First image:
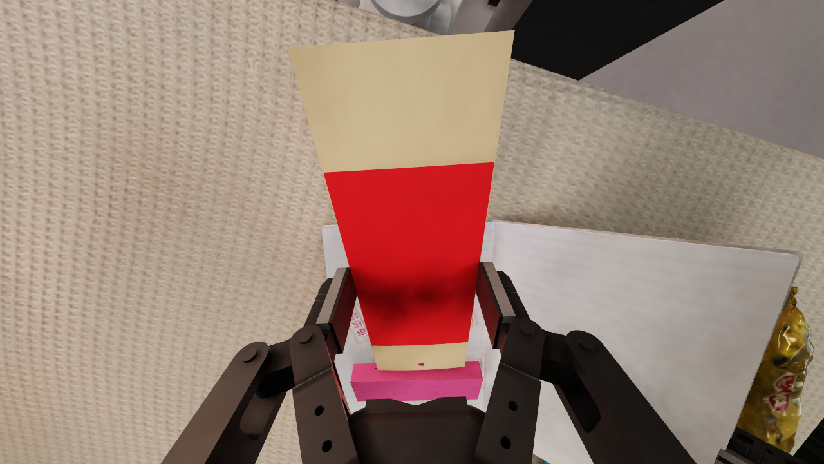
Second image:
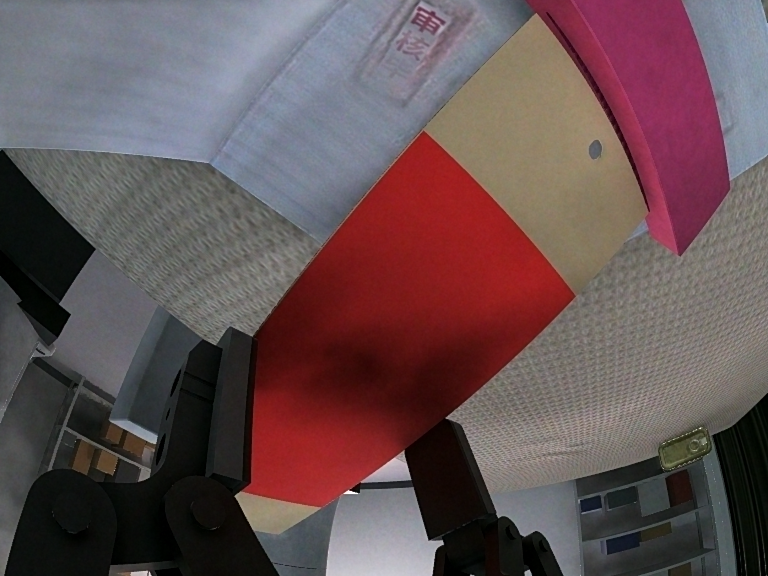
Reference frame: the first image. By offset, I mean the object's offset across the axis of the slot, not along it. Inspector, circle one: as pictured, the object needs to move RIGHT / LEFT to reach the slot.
Left
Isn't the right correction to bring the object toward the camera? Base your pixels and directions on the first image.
No
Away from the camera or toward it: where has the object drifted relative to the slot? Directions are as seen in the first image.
Toward it
